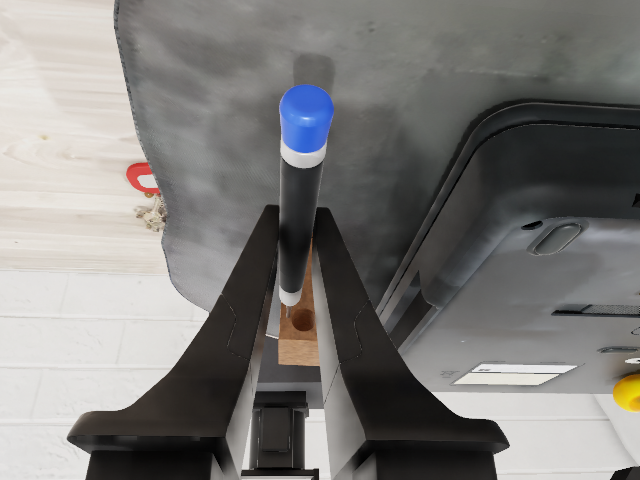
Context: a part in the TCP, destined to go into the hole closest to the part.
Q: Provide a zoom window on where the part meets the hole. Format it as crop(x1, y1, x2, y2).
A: crop(230, 260, 330, 360)
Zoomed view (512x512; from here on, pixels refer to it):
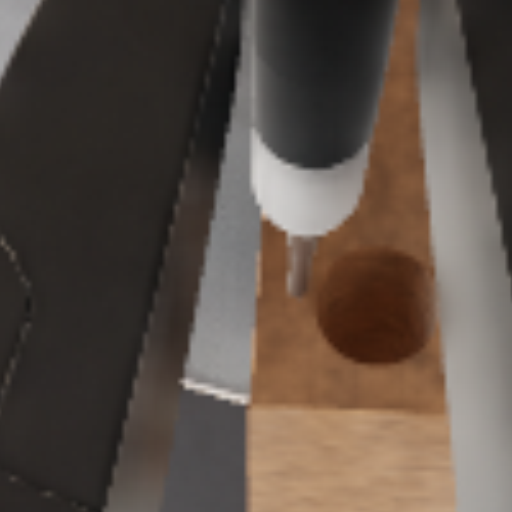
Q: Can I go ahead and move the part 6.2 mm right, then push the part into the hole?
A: Not yet. Tilt the part's rear end 5 degrees toward the camera, pivoting on its leading end. Then make that move, and slide it straight in.
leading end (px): [297, 299]
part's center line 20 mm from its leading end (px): [308, 181]
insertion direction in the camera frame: [-0.07, 0.47, 0.88]
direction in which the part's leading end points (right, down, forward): [-0.09, 0.54, 0.83]
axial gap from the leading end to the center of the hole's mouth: 1.1 mm
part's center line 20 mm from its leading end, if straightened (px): [302, 202]
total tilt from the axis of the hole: 5 degrees
